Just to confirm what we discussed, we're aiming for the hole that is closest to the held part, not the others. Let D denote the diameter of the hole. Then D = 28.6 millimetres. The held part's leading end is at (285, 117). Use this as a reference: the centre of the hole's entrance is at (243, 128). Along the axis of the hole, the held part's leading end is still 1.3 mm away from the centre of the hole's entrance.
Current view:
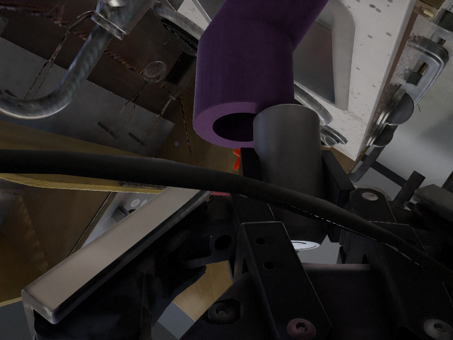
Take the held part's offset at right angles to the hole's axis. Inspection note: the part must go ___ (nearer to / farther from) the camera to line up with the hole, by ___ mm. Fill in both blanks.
Farther from, 11.4 mm
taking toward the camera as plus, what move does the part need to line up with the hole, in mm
-11.4 mm
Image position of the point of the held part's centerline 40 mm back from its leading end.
(289, 208)
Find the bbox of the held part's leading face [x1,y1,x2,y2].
[254, 101, 318, 131]
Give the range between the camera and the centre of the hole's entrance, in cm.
18.3 cm
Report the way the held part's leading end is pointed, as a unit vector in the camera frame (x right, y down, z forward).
[0.02, -0.94, 0.35]
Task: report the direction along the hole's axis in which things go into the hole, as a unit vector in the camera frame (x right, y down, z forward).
[0.03, -0.93, 0.36]
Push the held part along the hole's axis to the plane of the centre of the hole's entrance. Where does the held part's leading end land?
(285, 115)
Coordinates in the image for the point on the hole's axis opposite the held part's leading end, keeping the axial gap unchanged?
(243, 130)
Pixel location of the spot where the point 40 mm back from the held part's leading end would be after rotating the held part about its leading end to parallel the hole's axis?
(288, 208)
